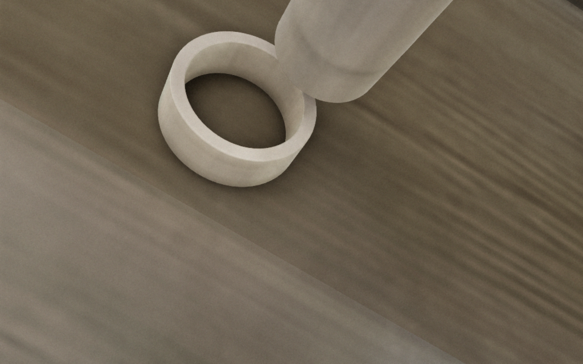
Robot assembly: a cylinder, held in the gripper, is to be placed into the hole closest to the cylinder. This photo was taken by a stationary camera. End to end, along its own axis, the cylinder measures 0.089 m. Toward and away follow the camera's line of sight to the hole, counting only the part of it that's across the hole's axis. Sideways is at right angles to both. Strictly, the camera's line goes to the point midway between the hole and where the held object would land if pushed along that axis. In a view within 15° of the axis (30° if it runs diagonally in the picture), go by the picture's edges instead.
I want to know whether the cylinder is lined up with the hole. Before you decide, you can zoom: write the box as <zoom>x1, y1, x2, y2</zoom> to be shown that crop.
<zoom>100, 0, 450, 350</zoom>
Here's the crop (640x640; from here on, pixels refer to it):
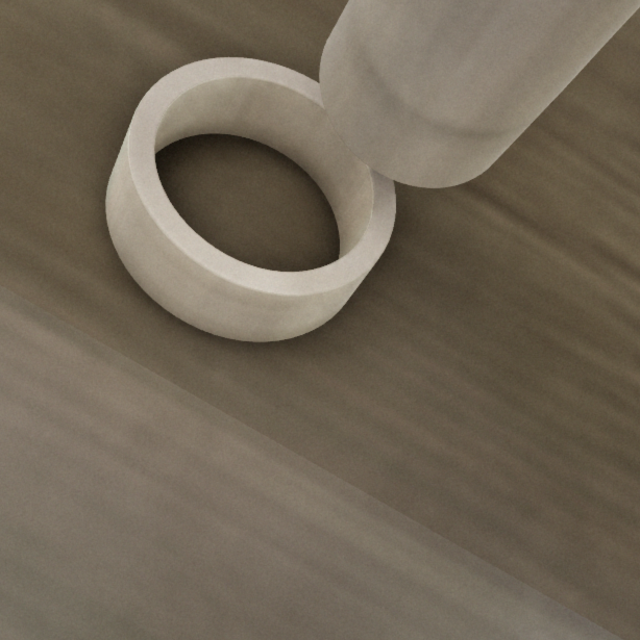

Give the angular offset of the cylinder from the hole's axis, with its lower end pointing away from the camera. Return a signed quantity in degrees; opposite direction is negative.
+10.9

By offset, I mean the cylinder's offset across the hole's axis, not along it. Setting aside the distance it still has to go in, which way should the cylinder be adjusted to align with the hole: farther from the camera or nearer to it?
Nearer

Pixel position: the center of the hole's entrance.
(267, 170)

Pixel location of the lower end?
(415, 94)

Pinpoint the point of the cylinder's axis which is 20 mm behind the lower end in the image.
(472, 18)

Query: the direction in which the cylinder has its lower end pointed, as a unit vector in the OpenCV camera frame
[-0.31, 0.31, 0.90]

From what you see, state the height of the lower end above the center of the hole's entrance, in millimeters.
13.1 mm

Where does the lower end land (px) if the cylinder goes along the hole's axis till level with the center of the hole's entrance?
(379, 148)

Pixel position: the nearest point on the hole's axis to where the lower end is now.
(298, 115)
